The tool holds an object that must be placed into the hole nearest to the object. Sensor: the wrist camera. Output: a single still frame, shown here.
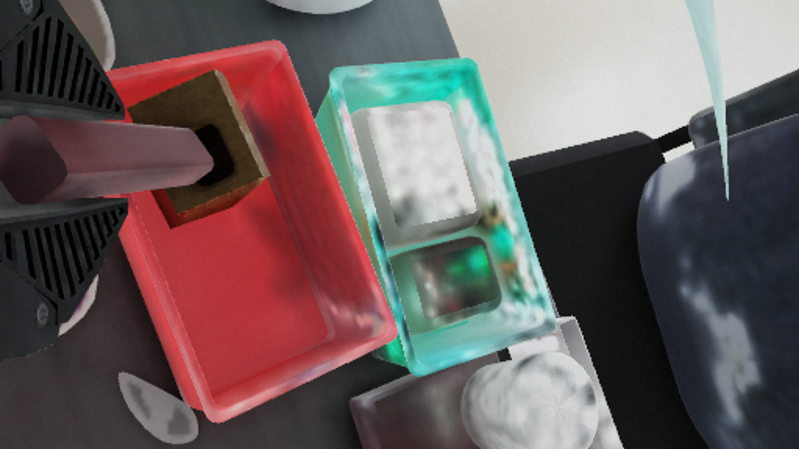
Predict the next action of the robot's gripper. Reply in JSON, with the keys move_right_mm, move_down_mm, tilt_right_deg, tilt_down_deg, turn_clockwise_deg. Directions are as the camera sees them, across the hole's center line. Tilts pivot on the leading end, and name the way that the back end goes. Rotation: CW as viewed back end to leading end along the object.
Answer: {"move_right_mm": 5.7, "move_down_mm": -0.3, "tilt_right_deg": 6, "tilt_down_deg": 1, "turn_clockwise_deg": 12}

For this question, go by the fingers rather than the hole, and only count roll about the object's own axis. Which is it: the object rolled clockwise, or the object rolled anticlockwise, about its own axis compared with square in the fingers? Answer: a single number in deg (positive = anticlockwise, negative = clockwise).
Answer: 35

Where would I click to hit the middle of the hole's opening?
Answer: x=203, y=155

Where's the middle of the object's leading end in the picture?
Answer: x=187, y=156

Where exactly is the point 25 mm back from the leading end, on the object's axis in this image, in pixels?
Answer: x=162, y=157

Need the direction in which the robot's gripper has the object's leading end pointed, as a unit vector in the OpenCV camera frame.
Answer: [0.07, -0.10, 0.99]

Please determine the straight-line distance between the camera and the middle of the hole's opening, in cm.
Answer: 30.2 cm

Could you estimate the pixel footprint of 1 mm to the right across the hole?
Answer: 2.5

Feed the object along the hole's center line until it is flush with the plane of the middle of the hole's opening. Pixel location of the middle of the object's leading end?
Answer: x=188, y=156
